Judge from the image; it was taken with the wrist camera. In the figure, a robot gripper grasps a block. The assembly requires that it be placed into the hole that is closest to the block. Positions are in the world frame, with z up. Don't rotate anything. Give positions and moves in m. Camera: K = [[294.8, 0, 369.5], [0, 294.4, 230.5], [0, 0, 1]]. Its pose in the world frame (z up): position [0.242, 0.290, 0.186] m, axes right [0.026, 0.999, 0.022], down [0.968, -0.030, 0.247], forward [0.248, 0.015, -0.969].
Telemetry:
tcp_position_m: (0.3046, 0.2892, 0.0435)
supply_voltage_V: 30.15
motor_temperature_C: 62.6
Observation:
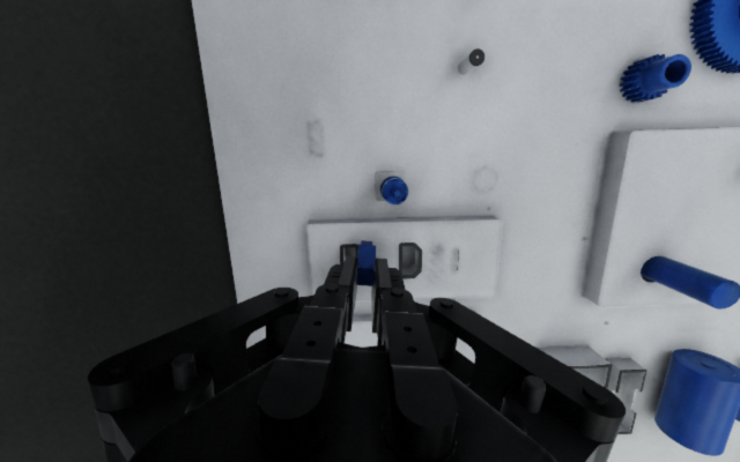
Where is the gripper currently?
(0.3046, 0.2892, 0.0435)
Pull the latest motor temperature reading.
62.6 C
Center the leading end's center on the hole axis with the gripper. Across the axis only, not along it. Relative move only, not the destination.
(0.0069, -0.0098, 0.0000)
